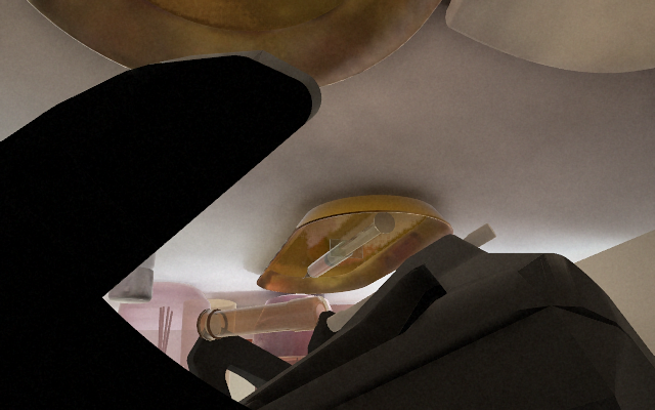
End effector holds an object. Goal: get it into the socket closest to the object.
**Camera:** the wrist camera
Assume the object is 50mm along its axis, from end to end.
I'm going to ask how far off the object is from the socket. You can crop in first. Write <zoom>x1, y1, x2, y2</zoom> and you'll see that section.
<zoom>280, 270, 390, 380</zoom>
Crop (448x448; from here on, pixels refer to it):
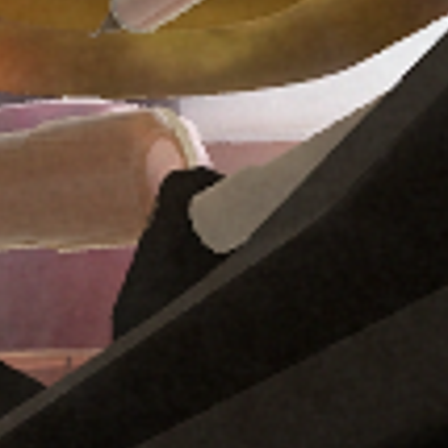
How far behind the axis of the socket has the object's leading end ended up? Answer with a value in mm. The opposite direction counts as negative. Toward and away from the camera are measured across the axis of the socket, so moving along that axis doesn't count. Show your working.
Leading end at (208, 225), socket at (163, 173)
Gap along the axis ≈ 3.3 mm
Pushed straight in, it lands at (165, 232)
Its miss has a component of 7.1 px toward the viewer
Scale that way ≈ 7.7 px/mm
Offset = 7.1 / 7.7 = 0.9 mm
=> -0.9
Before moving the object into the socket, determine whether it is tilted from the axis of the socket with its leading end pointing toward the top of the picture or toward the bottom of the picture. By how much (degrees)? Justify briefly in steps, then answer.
Leading end at (208, 225)
10 mm back along its center line: (322, 158)
If it were straight, that would be at (340, 204)
The difference has a component of 48.7 px toward the top of the picture
At about 15.76 px/mm, that's 48.7 / 15.76 = 3.1 mm
Its rear end leans asin(3.1 / 10) = 18° that way, so its leading end points toward the bottom of the picture
=> 18 degrees down
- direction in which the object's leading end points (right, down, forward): [-0.74, 0.54, 0.40]
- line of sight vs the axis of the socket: 59 degrees
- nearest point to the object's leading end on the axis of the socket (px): (205, 166)
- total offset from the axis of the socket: 4.0 mm
